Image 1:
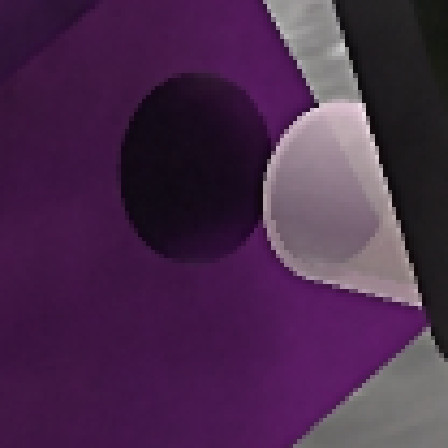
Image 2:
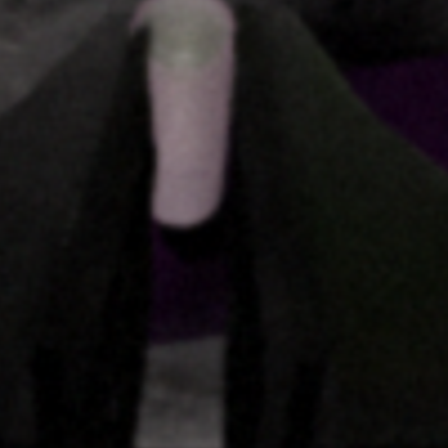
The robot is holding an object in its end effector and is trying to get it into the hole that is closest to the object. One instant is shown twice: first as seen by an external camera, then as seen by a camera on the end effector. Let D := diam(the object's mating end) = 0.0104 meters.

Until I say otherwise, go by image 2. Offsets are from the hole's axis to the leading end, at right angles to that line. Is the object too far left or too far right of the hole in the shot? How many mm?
Left, 2.4 mm
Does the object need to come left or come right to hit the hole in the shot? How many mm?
Right, 2.4 mm
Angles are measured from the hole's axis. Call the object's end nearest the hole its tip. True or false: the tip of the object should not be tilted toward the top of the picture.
False
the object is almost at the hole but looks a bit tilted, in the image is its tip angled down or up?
its tip is angled down.
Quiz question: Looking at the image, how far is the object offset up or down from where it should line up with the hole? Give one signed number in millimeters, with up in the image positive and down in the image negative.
+2.3 mm
